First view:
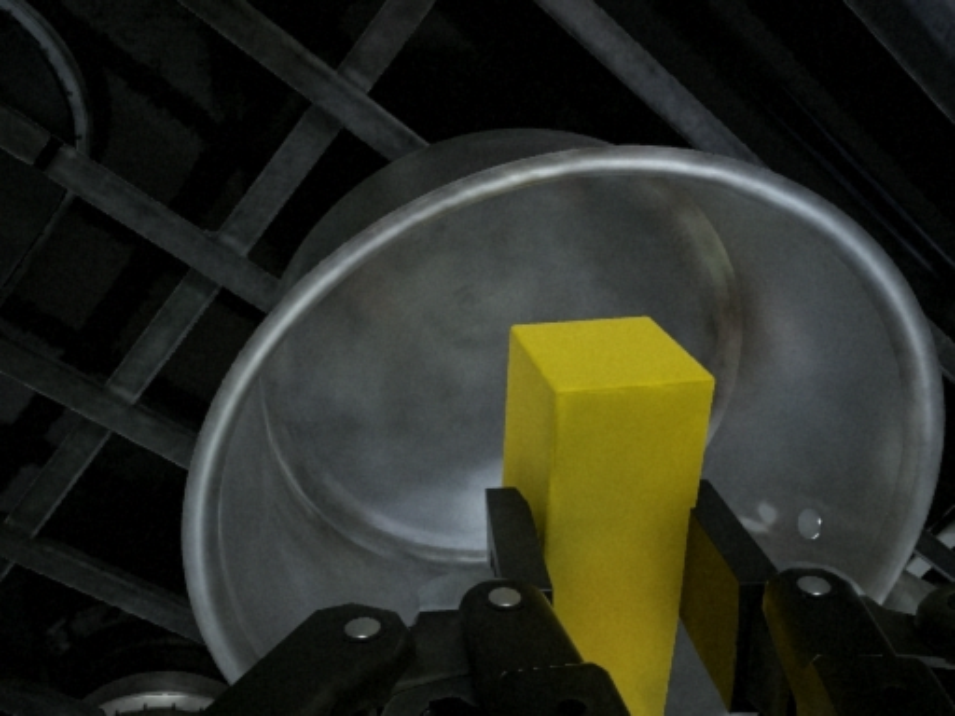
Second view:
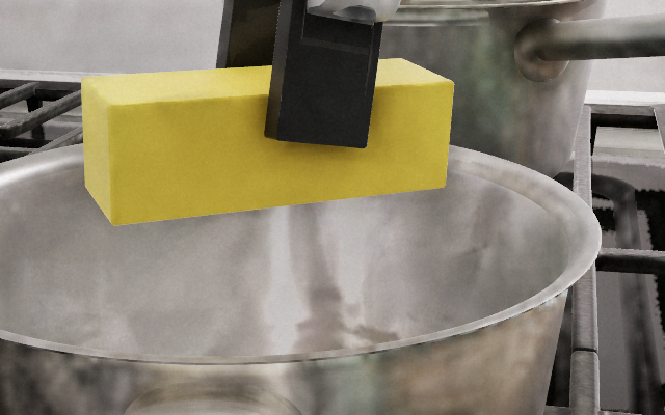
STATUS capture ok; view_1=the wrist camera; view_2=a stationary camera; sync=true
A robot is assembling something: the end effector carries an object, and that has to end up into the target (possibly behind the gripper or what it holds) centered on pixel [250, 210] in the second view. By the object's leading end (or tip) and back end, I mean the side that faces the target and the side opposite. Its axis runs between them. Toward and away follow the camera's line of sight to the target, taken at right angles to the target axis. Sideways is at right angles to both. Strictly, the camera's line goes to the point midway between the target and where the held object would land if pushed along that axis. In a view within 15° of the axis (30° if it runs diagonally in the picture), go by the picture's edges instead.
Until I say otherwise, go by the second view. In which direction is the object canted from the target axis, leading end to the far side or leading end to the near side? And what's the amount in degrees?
far side, 3°

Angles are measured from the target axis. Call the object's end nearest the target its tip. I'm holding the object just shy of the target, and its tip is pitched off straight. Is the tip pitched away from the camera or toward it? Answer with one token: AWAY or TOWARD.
AWAY

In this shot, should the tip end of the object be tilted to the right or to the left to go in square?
It should be tilted to the right.

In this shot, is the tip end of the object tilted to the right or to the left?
It's tilted to the left.

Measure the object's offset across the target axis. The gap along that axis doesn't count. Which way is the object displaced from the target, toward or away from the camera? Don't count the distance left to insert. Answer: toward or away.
away

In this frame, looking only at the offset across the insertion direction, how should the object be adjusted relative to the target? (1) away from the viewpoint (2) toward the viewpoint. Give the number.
2

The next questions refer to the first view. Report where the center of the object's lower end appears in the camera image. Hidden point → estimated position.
(564, 511)

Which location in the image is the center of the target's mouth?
(588, 530)

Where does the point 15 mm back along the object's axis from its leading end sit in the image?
(591, 558)

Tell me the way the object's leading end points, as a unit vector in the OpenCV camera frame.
[-0.24, -0.41, 0.88]

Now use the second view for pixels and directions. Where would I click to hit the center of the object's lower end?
(269, 188)

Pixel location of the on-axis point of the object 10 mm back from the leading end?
(270, 147)

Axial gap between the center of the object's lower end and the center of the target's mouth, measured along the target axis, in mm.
3 mm

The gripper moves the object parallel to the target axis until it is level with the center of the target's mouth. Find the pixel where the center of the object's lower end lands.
(269, 199)

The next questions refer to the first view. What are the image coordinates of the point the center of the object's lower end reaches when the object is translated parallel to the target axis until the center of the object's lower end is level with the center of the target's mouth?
(560, 503)

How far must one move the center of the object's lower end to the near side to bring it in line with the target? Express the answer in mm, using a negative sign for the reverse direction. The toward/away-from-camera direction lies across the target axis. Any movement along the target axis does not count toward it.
-9

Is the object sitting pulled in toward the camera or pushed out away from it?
Pulled in toward the camera, 9 mm.

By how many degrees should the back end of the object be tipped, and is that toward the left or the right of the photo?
4°, toward the left.

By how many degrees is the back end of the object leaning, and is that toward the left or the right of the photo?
4°, toward the right.
